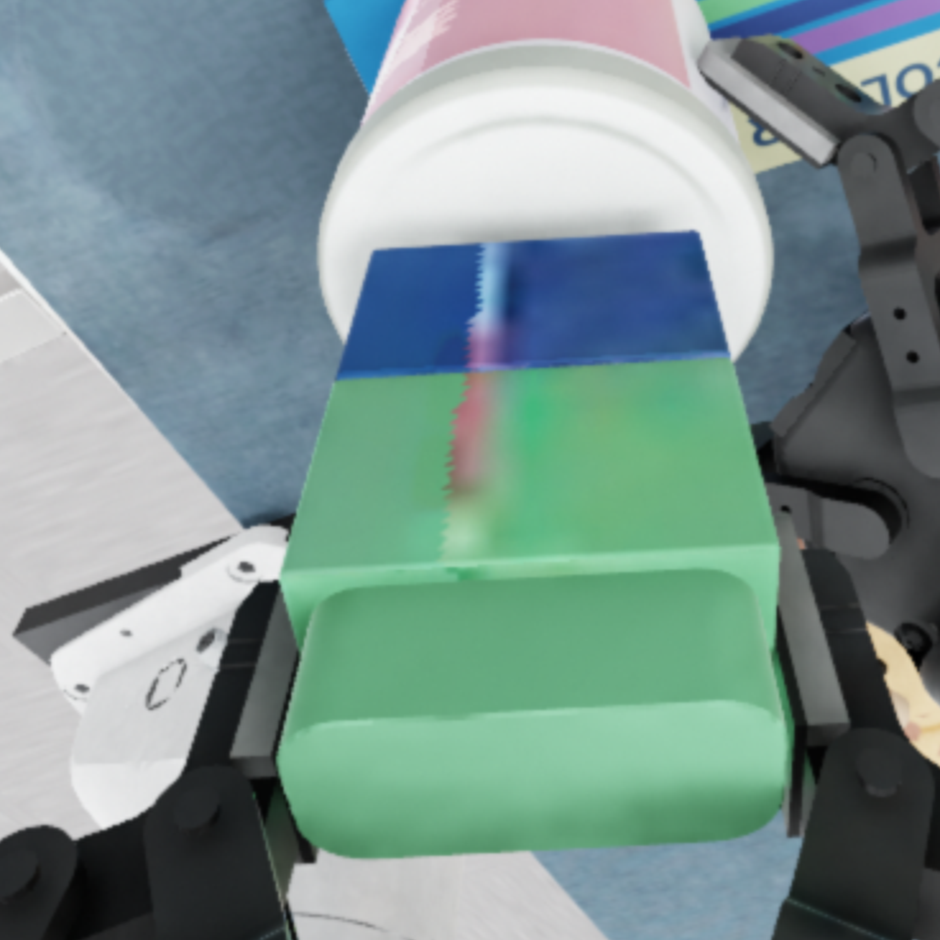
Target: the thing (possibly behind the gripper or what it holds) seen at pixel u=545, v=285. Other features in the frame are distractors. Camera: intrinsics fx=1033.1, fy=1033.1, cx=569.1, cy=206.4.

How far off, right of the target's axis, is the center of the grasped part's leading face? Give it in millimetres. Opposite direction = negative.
0.7
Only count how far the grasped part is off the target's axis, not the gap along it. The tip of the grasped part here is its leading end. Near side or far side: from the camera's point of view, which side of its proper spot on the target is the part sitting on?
Far side
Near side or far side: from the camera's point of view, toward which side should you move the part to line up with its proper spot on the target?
Near side
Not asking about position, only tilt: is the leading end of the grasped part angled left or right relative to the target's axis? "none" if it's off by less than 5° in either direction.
none
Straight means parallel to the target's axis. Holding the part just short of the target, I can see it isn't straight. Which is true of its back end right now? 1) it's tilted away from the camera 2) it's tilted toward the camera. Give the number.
2
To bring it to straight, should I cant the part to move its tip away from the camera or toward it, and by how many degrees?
Tip toward the camera, 3°
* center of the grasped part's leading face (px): [546, 368]
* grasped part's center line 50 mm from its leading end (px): [545, 567]
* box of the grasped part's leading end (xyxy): [370, 227, 700, 490]
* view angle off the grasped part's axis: 38°
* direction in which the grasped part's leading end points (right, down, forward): [-0.02, -0.49, 0.87]
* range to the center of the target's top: 21.4 cm
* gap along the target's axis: 15.5 mm
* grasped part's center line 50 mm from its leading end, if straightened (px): [540, 580]
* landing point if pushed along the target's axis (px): [547, 319]
